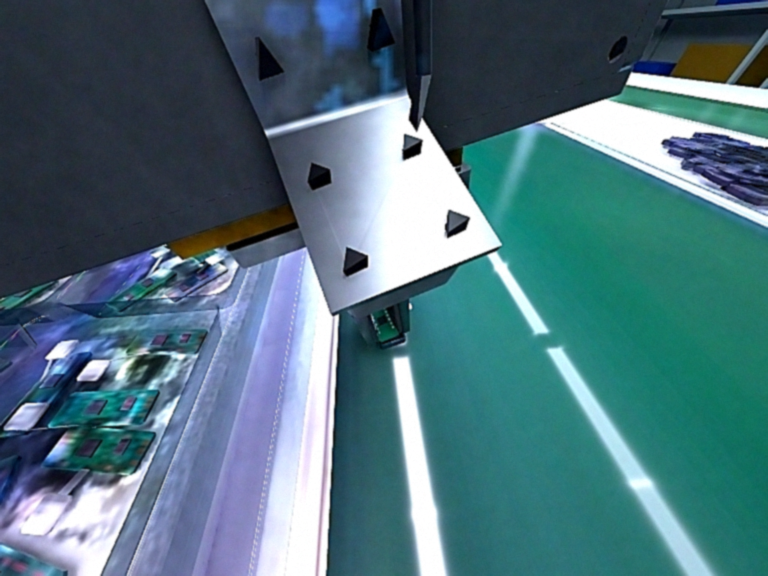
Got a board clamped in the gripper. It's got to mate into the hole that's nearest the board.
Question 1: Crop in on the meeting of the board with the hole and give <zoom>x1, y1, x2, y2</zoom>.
<zoom>340, 280, 440, 380</zoom>
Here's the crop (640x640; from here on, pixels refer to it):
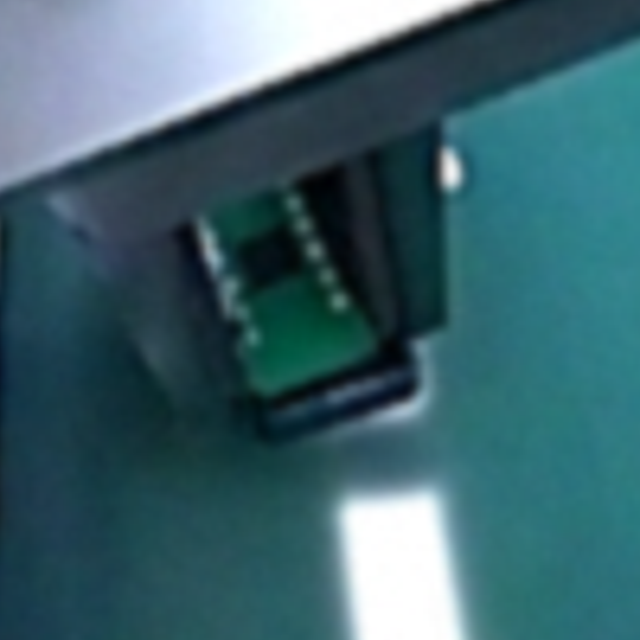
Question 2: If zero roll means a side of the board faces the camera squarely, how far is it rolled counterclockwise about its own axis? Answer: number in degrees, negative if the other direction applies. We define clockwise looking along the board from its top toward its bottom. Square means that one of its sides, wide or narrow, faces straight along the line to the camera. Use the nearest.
7
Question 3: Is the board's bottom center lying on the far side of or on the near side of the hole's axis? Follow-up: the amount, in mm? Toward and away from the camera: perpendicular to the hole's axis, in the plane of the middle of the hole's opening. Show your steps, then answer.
Bottom at [259, 239], hole at [277, 252]
Gap along the axis ≈ 5.8 mm
Pushed straight in, it lands at [258, 280]
Its miss has a component of 28.0 px to the near side
Scale that way ≈ 8.89 px/mm
Offset = 28.0 / 8.89 = 3.1 mm
Answer: 3.1 mm to the near side
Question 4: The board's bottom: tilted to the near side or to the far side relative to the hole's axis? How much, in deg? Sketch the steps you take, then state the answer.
Bottom at [259, 239]
10 mm back along its center line: [242, 178]
If it were straight, that would be at [261, 164]
The difference has a component of 12.4 px to the near side
At about 9.25 px/mm, that's 12.4 / 9.25 = 1.3 mm
Its top leans asin(1.3 / 10) = 7° that way, so its bottom points to the far side
Answer: 7° to the far side
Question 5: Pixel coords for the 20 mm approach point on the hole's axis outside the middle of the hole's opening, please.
[282, 103]
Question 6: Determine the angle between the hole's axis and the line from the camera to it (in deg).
38
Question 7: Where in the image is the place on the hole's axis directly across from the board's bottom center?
[278, 212]
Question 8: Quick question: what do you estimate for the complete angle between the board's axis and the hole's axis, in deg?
12
